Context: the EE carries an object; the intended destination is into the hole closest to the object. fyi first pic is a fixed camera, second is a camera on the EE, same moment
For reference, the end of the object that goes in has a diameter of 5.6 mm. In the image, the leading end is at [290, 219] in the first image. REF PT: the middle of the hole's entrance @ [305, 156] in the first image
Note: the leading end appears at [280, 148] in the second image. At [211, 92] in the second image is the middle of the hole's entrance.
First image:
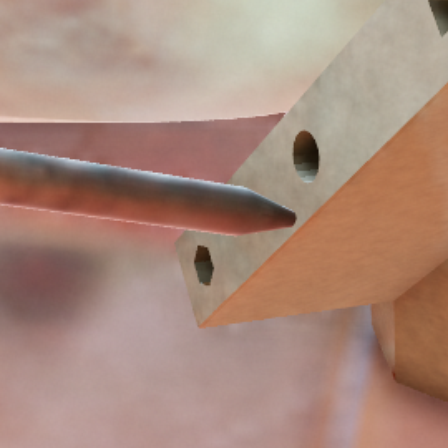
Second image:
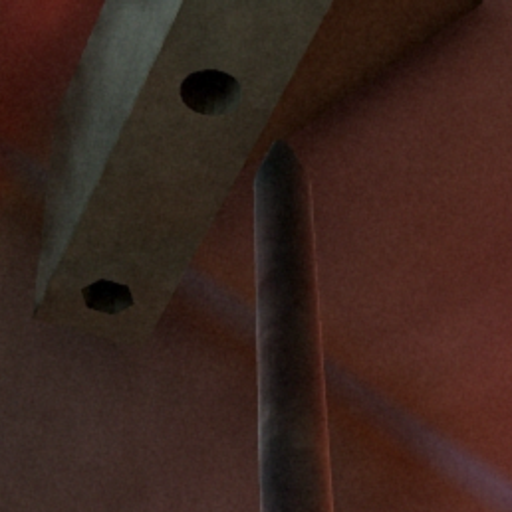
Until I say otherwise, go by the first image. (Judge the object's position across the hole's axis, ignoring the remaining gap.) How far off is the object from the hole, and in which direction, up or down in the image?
7 mm down
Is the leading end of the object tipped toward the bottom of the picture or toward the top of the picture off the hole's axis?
Down
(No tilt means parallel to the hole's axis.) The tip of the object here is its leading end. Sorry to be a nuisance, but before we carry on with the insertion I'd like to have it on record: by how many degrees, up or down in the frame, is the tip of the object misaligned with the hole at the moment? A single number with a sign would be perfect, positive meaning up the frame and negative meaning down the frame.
-12°
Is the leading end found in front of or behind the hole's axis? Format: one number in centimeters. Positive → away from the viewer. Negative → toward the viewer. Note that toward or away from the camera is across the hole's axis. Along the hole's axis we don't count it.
-0.3
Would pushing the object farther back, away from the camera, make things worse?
No
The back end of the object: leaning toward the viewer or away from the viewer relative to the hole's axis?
Toward
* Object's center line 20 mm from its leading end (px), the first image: [155, 197]
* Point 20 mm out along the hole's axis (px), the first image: [152, 170]
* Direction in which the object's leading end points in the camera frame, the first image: [0.77, 0.13, 0.62]
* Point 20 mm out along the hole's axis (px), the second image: [203, 239]
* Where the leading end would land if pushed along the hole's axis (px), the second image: [281, 117]
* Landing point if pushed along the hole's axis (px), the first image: [323, 215]
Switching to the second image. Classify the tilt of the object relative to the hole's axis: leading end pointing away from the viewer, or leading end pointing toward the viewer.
Away
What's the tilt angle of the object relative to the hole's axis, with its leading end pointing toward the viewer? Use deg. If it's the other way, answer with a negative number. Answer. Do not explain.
-18
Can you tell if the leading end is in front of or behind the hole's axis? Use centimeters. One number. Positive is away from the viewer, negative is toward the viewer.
0.3
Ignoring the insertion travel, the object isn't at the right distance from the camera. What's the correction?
Bring it closer to the camera.
